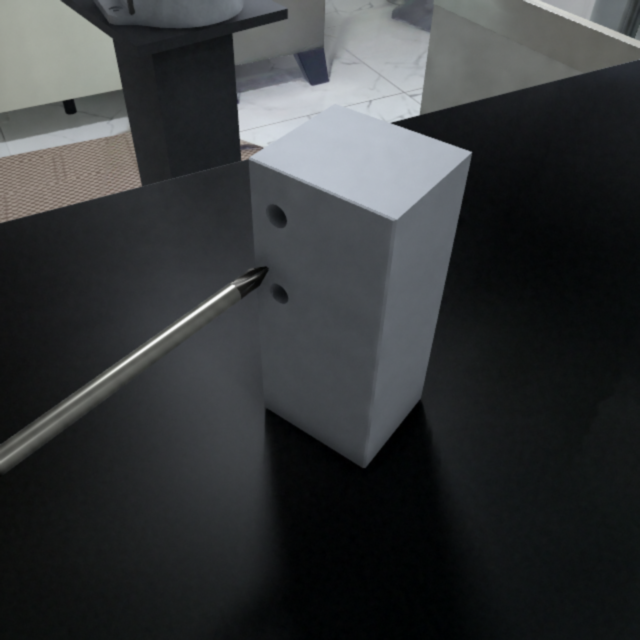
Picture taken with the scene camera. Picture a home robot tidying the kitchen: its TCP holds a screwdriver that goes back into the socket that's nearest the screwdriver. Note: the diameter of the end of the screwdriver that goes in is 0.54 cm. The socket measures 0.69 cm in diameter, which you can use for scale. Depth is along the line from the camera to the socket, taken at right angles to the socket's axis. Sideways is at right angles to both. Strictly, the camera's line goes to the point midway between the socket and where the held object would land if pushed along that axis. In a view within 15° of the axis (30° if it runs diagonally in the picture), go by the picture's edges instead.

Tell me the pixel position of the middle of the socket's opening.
[278, 293]
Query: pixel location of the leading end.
[267, 268]
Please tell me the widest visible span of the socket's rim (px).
24 px
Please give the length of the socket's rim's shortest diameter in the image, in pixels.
14 px
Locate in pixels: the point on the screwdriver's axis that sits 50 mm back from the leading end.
[120, 372]
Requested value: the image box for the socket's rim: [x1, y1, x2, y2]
[269, 283, 288, 303]
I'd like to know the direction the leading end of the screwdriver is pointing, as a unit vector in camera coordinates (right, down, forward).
[0.64, -0.53, 0.56]
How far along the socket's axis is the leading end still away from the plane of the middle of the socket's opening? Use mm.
1.0 mm
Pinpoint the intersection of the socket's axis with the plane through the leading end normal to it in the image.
[276, 295]
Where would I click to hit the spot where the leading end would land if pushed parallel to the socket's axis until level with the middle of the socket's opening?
[269, 266]
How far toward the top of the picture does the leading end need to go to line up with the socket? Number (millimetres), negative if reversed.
-7.5
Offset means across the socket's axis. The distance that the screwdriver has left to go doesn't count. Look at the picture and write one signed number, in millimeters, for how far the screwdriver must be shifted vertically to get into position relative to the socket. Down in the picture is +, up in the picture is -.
+7.5 mm
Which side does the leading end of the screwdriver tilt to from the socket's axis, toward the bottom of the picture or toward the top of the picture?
Down
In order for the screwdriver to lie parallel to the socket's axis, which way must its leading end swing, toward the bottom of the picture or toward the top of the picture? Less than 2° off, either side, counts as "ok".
Up
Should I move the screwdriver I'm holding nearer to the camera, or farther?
I should move it farther.
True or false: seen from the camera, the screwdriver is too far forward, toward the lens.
True
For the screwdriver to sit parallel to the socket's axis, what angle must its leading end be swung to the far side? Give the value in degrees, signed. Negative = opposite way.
2
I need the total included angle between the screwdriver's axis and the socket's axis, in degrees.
4°
